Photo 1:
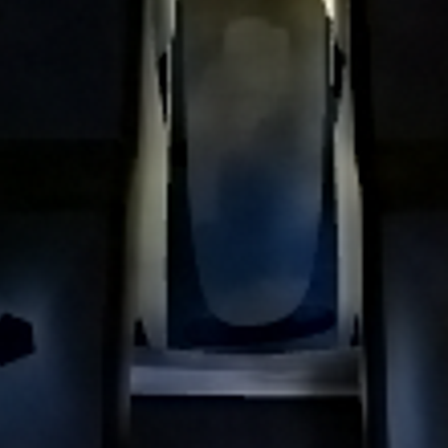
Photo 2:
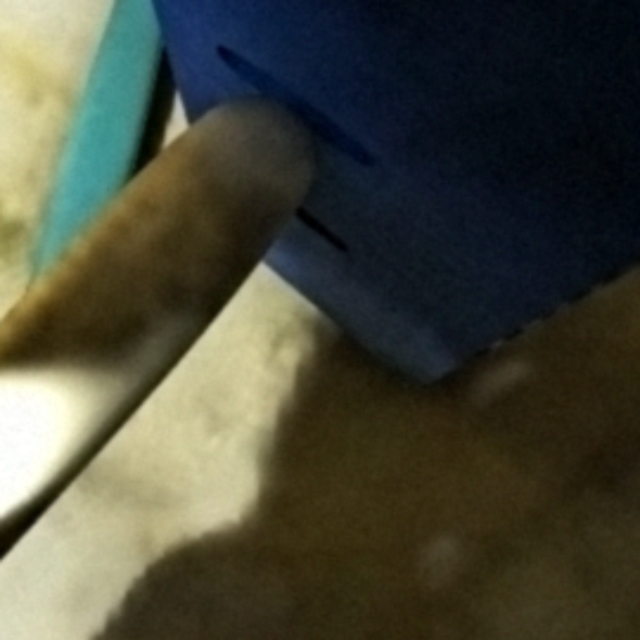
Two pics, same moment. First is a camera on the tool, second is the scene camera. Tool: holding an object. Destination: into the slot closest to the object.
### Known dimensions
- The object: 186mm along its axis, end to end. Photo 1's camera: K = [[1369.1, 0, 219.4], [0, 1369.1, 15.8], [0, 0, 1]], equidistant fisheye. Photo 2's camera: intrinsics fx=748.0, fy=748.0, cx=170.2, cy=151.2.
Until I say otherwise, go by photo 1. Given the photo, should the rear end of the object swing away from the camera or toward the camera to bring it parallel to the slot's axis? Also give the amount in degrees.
4.8° toward
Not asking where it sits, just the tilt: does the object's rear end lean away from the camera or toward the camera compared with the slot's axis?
away
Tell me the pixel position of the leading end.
[256, 323]
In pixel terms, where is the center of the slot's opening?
[259, 325]
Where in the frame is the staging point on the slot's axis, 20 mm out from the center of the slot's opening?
[259, 235]
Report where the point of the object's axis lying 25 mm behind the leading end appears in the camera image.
[256, 194]
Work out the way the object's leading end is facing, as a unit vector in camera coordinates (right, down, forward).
[0.02, 0.80, 0.60]
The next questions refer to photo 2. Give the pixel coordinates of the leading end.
[292, 111]
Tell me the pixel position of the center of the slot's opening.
[292, 104]
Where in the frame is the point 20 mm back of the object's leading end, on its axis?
[163, 252]
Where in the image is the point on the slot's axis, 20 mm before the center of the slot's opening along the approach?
[164, 243]
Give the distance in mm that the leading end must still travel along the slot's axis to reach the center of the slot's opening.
1 mm
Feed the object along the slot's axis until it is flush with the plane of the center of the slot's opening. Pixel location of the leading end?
[295, 107]
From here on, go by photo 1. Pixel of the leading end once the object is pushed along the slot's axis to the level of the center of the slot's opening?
[256, 326]
